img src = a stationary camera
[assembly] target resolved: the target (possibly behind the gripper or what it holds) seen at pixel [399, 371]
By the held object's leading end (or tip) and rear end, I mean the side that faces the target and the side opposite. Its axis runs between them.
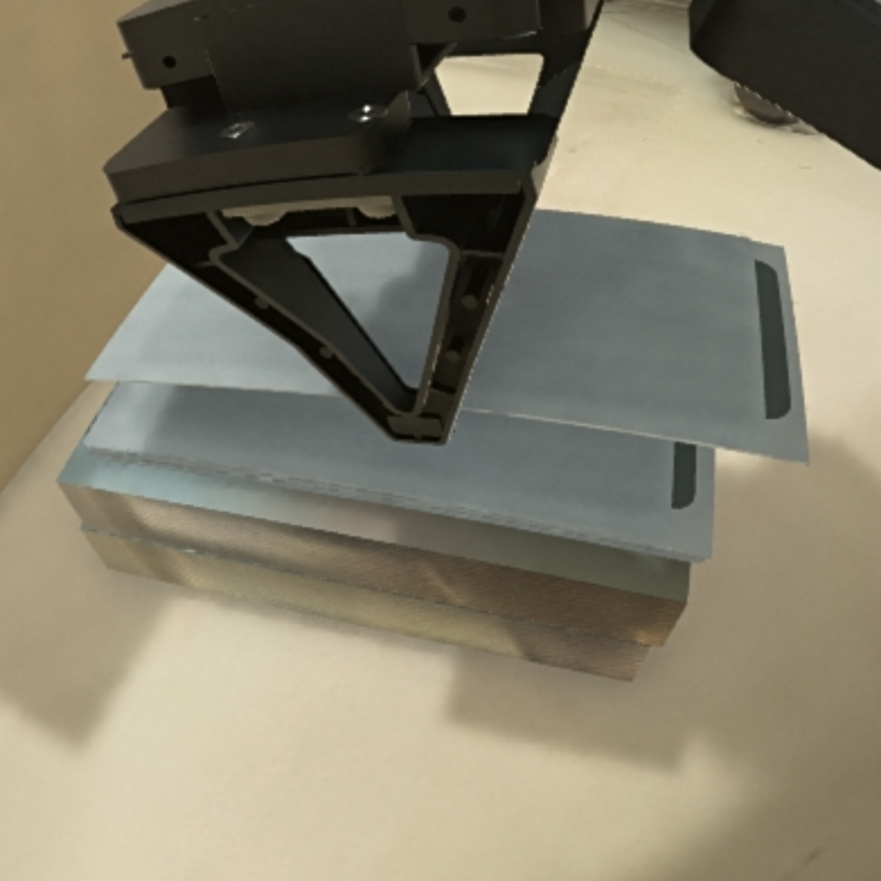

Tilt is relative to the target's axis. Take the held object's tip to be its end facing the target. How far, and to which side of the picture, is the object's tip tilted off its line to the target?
5° to the right
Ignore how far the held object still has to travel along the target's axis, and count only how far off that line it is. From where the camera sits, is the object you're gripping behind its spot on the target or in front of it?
In front
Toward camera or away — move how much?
4.1 mm away from the camera.
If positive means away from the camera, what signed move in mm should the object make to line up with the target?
+4.1 mm
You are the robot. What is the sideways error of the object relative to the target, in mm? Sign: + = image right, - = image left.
+13.6 mm
